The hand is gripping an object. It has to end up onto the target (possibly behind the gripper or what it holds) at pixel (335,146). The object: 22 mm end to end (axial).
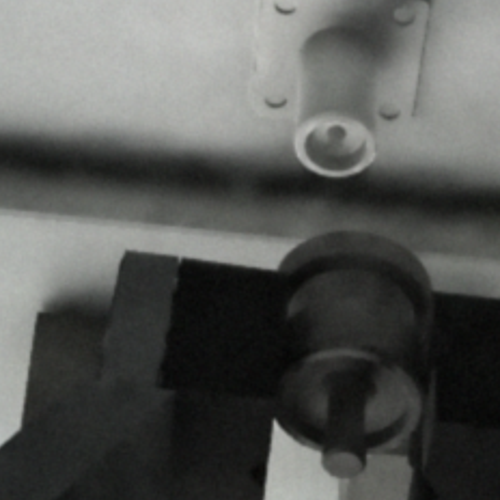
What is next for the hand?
Move the object 2.0 mm left and 2.7 mm towards the camera. Then guide it straight on.

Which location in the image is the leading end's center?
[352, 288]

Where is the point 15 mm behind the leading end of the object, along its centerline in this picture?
[346, 405]

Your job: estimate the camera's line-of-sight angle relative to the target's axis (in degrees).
38

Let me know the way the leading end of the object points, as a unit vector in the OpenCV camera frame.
[0.09, -0.54, 0.84]

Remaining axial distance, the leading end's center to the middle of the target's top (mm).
17.8 mm

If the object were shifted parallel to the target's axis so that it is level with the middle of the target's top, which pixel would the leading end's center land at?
[354, 168]
